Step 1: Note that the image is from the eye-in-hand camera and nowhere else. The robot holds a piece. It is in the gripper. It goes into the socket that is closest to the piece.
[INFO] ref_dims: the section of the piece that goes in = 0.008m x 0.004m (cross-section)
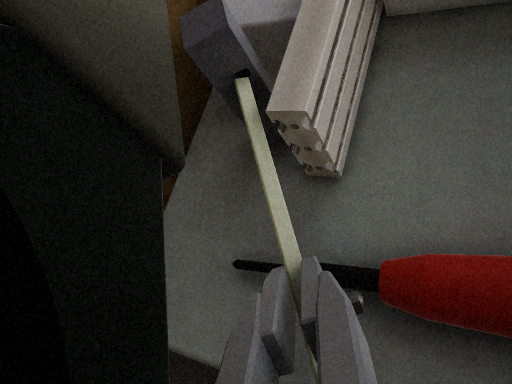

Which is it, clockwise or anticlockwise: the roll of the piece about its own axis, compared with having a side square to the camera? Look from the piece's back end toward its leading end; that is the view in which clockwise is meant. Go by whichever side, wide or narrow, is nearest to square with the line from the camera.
clockwise

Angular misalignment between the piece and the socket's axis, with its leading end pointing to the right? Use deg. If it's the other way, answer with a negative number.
-1

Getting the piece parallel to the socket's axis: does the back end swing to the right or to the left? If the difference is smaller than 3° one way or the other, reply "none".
none

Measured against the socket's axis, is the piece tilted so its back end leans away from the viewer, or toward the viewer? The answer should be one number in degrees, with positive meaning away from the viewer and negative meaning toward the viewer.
+6

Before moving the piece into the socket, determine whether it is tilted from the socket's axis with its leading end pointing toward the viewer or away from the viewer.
toward

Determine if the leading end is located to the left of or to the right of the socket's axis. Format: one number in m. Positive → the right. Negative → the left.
-0.0006

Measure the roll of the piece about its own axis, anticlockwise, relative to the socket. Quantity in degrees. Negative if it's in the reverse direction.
-27

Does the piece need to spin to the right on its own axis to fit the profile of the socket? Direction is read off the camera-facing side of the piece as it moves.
no

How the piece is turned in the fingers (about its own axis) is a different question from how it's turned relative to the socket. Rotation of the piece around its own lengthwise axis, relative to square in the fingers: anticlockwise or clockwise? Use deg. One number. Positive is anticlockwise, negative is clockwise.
-24

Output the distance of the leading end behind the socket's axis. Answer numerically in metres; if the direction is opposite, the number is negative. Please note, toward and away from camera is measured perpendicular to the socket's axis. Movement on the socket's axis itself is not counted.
+0.0009

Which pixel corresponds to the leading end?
(241, 79)

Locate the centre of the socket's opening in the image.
(241, 75)

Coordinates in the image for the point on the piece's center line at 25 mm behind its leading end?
(251, 115)

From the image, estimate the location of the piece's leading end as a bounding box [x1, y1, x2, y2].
[234, 76, 248, 83]

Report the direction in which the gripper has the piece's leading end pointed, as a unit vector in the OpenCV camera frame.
[-0.23, -0.87, 0.44]

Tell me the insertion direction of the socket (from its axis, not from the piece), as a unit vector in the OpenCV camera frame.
[-0.19, -0.82, 0.53]

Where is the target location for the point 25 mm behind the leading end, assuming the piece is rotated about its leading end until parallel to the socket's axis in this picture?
(249, 112)

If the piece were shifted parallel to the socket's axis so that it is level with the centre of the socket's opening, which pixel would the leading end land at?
(240, 77)
